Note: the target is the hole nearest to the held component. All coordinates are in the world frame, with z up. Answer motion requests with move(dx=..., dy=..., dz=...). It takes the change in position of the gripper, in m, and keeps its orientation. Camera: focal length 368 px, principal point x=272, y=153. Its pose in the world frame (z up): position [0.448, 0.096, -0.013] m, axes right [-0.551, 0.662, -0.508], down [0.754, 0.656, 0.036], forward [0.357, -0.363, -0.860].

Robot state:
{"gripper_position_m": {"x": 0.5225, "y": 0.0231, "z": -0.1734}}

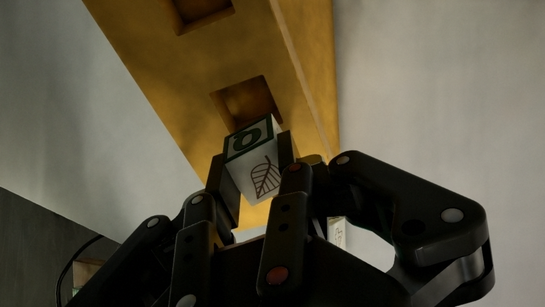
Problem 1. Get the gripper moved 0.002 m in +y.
move(dx=0.0000, dy=0.0020, dz=0.0000)
